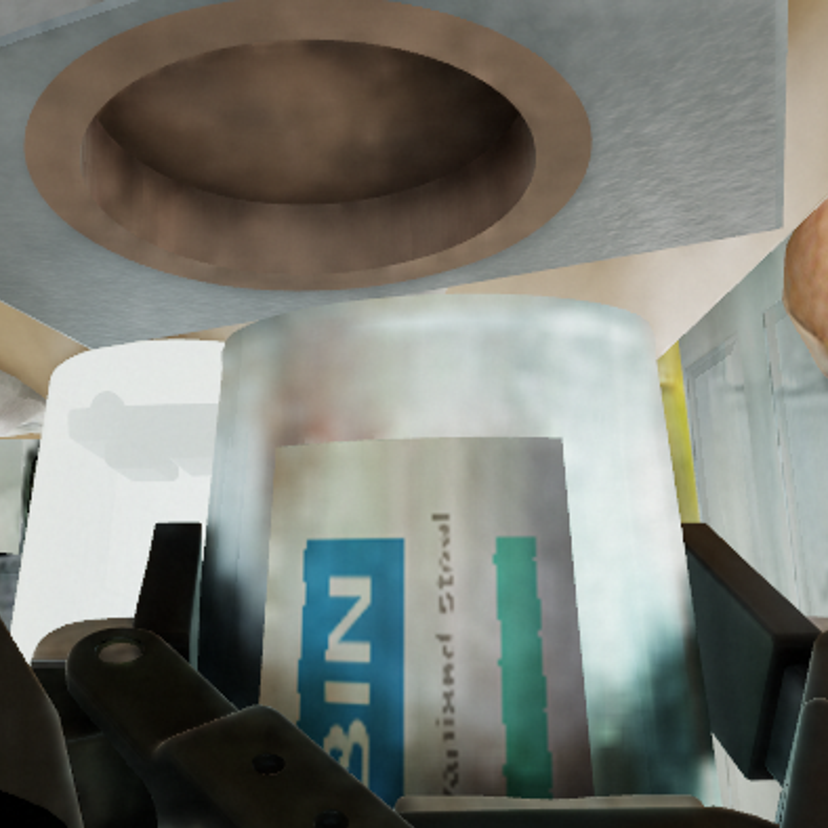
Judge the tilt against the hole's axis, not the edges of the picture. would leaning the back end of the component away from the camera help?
no
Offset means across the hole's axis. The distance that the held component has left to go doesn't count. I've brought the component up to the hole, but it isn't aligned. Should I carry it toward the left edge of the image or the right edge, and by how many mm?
The left edge, 18.5 mm
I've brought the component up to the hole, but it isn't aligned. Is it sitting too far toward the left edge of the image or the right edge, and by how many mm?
The right edge, 18.5 mm
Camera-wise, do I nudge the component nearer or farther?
nearer
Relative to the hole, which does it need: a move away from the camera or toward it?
toward
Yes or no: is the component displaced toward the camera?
No
